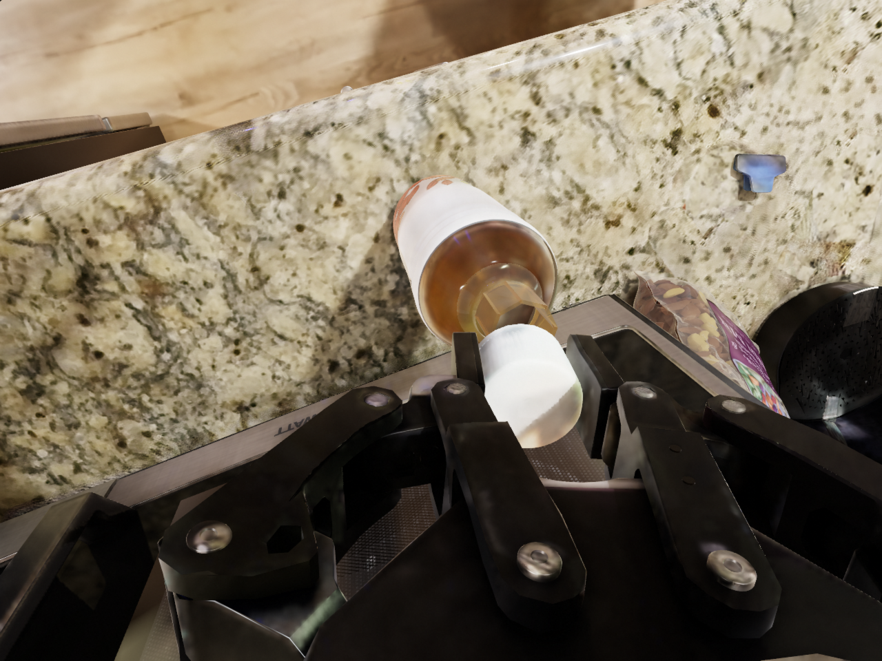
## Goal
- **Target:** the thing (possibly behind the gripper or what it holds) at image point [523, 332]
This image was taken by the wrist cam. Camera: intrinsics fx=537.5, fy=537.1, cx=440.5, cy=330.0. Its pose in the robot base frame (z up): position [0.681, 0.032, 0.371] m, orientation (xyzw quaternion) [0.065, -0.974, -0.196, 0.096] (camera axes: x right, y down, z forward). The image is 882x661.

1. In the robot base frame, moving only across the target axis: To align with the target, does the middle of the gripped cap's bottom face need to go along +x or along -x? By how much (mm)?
-x, 7.2 mm
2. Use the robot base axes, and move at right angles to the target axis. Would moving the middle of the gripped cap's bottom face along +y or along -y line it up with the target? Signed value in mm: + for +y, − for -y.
-4.0
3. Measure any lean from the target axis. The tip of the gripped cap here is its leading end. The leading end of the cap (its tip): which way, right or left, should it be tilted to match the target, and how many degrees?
Left, 9°
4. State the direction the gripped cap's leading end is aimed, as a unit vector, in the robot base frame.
[-0.15, -0.06, -0.99]
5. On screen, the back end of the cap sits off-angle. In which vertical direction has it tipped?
Down
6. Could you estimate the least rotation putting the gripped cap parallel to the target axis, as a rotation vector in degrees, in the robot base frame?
[3, -9, 0]
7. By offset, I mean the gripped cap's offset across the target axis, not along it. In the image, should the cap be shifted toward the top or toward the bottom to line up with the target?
Toward the top
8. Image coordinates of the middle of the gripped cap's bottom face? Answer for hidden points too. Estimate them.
(517, 367)
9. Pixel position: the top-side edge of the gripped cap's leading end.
(520, 323)
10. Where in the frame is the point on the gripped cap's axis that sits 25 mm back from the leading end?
(529, 411)
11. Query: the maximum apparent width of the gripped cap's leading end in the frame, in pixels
95 px
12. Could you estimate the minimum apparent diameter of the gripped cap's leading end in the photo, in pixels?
83 px
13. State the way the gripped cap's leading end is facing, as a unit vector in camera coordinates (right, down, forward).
[0.00, -0.43, 0.90]
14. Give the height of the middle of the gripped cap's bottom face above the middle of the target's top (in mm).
19.8 mm
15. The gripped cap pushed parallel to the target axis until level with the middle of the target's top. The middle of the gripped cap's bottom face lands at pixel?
(501, 341)
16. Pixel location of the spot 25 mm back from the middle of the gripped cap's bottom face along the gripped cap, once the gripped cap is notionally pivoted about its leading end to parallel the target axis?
(544, 408)
